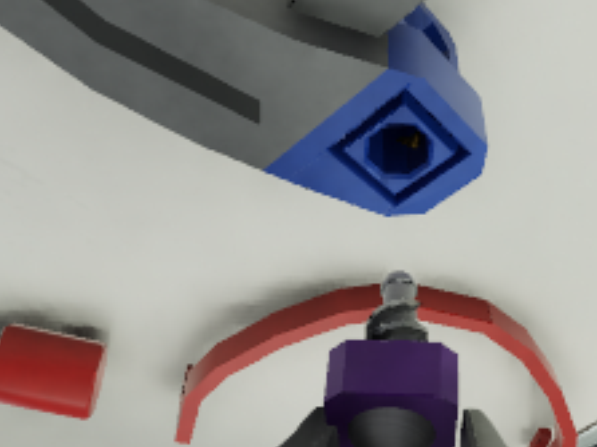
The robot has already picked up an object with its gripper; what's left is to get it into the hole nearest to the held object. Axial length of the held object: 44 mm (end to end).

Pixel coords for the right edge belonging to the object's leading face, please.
(416, 279)
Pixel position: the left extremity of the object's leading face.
(382, 279)
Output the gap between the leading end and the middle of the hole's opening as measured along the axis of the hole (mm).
25.2
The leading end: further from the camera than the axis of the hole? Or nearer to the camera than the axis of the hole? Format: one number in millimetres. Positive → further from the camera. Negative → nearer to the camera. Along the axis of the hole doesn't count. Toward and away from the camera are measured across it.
9.2
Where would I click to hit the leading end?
(399, 279)
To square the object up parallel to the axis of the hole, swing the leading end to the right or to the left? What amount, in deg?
4° left
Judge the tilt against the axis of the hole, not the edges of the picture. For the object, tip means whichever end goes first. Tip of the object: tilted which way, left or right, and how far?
4° to the right
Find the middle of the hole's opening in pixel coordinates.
(398, 152)
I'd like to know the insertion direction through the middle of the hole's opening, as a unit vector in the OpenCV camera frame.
[-0.03, -0.80, 0.60]
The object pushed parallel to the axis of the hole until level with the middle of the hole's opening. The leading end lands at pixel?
(394, 188)
